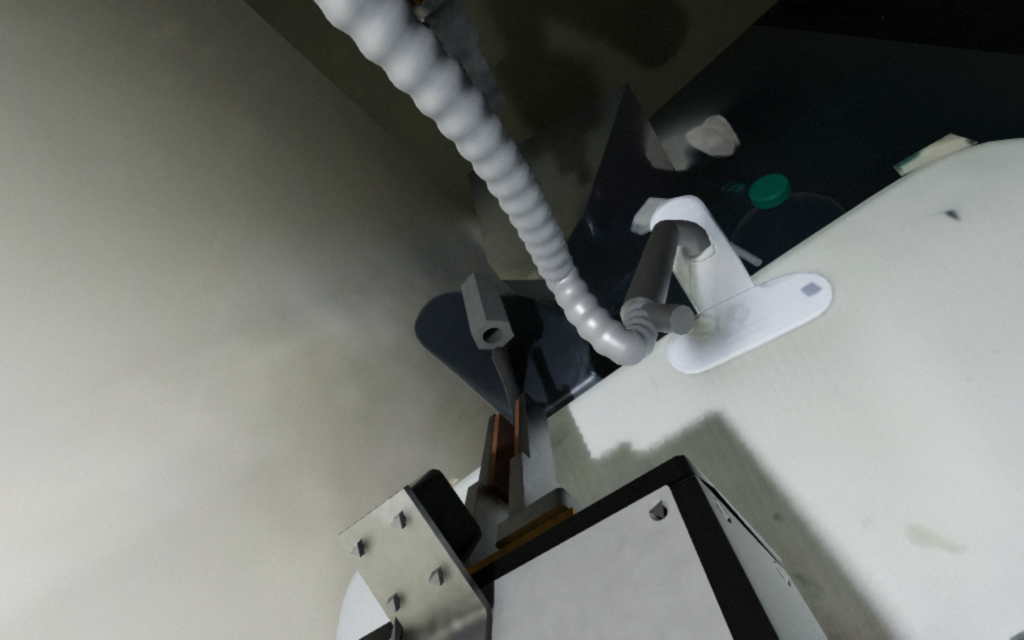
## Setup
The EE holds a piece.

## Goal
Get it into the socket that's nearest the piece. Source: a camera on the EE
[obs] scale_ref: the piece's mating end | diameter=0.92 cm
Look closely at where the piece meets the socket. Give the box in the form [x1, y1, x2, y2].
[440, 310, 540, 410]
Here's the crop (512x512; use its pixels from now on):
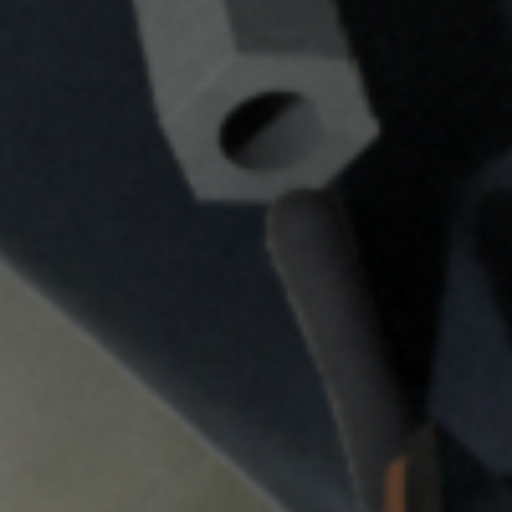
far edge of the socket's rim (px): (283, 169)
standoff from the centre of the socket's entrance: 12.1 mm
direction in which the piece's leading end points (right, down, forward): [-0.30, -0.70, 0.64]
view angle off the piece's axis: 53.0°
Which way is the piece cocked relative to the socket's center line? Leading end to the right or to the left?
left
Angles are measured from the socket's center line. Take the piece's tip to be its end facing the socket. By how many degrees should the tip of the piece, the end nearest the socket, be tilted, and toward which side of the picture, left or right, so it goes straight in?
3.8° to the right
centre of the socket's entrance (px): (272, 131)
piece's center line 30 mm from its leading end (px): (372, 412)
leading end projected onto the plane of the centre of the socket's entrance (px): (274, 131)
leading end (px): (294, 201)
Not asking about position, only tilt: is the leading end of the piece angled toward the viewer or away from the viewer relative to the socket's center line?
toward
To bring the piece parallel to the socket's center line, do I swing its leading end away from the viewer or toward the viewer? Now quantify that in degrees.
away, 6.9°
